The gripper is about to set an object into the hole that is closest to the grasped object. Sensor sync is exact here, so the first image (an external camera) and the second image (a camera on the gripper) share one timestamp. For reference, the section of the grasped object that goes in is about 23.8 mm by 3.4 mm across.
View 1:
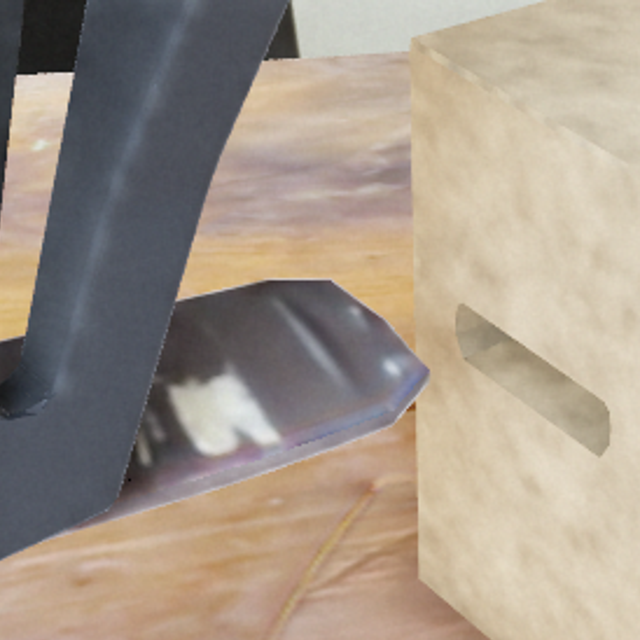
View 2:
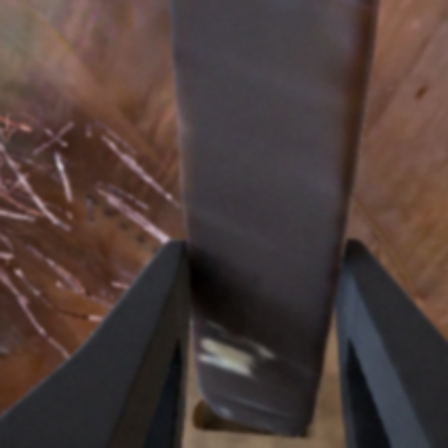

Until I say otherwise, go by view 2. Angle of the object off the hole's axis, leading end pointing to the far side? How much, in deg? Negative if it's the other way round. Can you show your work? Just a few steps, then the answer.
If it were straight, the object would be seen about 33° from end-on
It's seen about 26° from end-on
Its tail end leans 33 - 26 = 7° to the near side, so its leading end points to the far side
Answer: +7

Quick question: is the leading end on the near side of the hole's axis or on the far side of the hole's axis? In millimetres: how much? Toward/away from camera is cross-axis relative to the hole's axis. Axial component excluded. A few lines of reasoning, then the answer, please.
View 2: leading end at [253, 421], hole at [254, 417]
View 1: leading end at [395, 337], hole at [530, 379]
Let g be the gap along the axis, d the offset away from view 2's camera, and s the offset to the right in view 2
s ≈ -0.2 mm
In view 2 it looks -0.7 mm out along the axis: 0.54 g + 0.84 d = -0.7
In view 1 it looks 11.3 mm out along the axis: 0.85 g + 0.34 d + 0.41 s = 11.3
Solving: g = 18.5 mm, d = -12.7 mm
Answer: Near side, 12.7 mm

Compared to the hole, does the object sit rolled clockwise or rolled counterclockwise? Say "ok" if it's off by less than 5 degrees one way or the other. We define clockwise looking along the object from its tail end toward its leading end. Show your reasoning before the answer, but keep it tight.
Across its leading end, its midline runs from [217, 410] to [289, 433]
Matched to the hole, that would run from [215, 418] to [291, 424]
So it's rolled about 13° clockwise
Answer: Clockwise

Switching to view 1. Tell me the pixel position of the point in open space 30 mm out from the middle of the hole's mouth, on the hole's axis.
[313, 474]

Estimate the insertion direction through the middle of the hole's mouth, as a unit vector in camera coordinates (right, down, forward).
[0.71, -0.37, 0.60]

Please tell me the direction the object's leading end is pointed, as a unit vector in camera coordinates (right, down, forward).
[0.70, -0.28, 0.66]

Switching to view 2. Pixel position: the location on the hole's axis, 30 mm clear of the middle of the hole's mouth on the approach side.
[257, 332]

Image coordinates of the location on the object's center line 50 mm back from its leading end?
[257, 265]

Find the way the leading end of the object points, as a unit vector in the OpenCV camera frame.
[-0.01, 0.74, 0.67]

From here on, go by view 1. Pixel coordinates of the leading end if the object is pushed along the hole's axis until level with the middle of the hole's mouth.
[531, 283]
